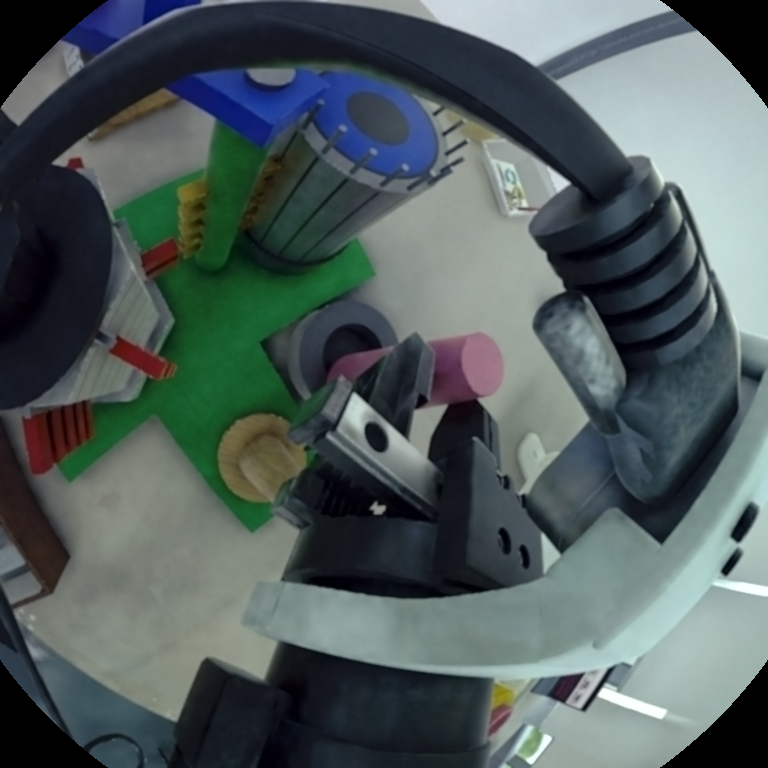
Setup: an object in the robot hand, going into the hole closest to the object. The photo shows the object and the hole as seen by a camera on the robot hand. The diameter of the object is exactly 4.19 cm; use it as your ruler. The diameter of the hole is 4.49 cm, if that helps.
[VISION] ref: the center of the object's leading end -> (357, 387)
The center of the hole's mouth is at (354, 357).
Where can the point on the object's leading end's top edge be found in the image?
(355, 354)
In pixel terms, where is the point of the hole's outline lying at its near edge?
(322, 356)
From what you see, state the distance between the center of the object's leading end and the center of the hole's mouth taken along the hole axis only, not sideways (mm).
7 mm
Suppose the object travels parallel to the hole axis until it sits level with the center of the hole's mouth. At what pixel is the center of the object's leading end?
(352, 386)
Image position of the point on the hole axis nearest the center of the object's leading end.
(359, 357)
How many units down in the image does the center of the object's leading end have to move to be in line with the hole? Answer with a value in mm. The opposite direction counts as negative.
-19
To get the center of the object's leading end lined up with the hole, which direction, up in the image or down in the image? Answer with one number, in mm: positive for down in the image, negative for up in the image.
-19
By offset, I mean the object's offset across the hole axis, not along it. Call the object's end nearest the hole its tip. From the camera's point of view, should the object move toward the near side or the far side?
Toward the far side.
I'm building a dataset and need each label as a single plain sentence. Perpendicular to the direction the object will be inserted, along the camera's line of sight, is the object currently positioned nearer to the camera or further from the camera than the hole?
It is positioned nearer to the camera.
